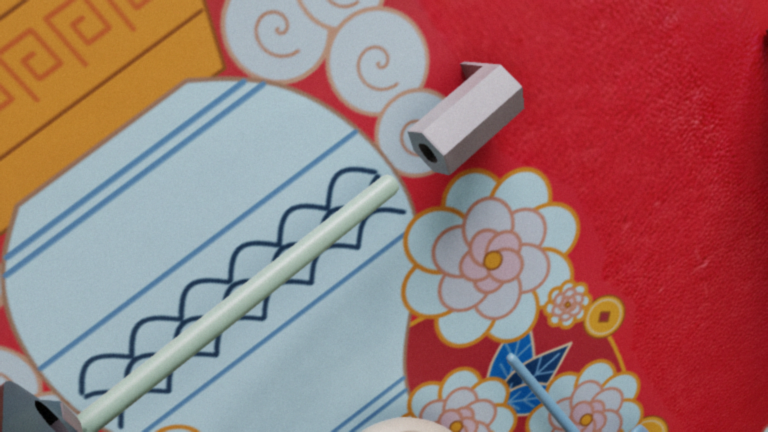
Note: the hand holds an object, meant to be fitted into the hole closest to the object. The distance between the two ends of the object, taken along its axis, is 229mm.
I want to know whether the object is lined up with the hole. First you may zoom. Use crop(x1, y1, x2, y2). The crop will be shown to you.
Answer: crop(310, 120, 440, 250)
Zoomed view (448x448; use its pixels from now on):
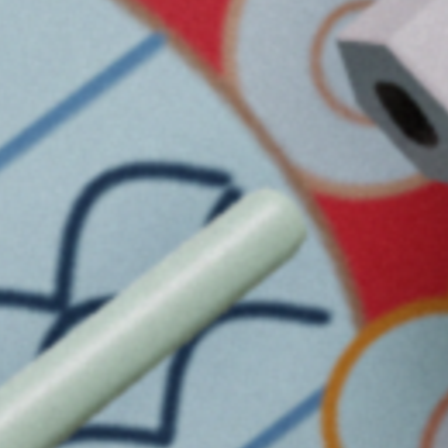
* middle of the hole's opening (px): [406, 114]

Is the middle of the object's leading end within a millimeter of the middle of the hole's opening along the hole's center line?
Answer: no
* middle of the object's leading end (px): [291, 208]

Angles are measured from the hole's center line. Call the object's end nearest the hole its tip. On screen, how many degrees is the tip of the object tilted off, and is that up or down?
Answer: 2.5°, down

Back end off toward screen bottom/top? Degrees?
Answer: Toward screen top, 2.5°
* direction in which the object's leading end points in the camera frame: [0.74, -0.60, 0.32]
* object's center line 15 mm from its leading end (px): [155, 316]
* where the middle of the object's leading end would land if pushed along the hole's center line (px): [403, 111]

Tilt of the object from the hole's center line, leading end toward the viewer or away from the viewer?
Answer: away

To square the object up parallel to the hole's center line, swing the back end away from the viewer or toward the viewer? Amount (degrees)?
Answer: 6.4 degrees away
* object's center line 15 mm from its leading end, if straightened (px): [157, 325]
